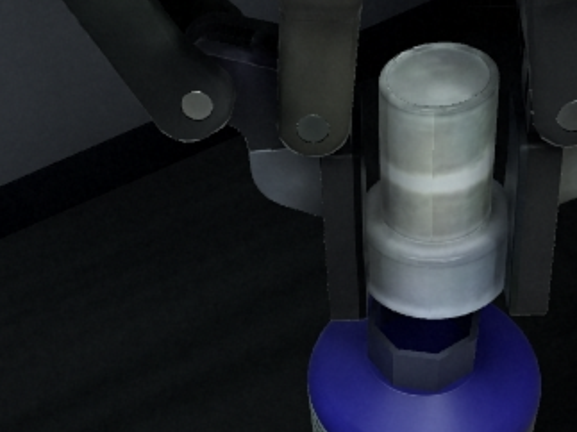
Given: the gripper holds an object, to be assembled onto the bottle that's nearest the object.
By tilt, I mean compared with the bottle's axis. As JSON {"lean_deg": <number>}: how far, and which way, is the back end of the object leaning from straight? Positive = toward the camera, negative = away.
{"lean_deg": -4.1}
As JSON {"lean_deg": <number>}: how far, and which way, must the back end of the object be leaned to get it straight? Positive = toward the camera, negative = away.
{"lean_deg": 4.1}
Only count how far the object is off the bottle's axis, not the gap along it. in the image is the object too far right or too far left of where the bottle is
too far right
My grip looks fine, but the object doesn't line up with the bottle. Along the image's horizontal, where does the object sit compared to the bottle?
To the right of it.
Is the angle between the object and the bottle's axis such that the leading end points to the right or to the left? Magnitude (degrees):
1.5 degrees right
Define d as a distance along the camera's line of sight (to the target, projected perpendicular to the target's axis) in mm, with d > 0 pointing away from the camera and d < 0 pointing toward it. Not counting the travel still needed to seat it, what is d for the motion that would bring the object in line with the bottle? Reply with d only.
-2.7
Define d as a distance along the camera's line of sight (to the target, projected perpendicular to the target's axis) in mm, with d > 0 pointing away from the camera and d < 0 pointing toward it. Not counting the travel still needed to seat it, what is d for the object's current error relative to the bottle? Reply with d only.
2.7
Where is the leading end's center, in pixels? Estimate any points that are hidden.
x=433, y=265
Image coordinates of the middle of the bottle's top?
x=424, y=314
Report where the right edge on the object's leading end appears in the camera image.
x=511, y=266
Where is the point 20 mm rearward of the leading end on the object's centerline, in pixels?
x=435, y=189
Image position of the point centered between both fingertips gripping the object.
x=434, y=283
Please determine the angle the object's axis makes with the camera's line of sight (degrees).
44.1
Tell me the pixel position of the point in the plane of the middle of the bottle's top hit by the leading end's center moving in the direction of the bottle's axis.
x=430, y=304
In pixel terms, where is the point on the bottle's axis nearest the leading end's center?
x=426, y=275
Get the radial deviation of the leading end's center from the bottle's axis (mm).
3.0
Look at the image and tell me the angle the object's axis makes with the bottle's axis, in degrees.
4.3
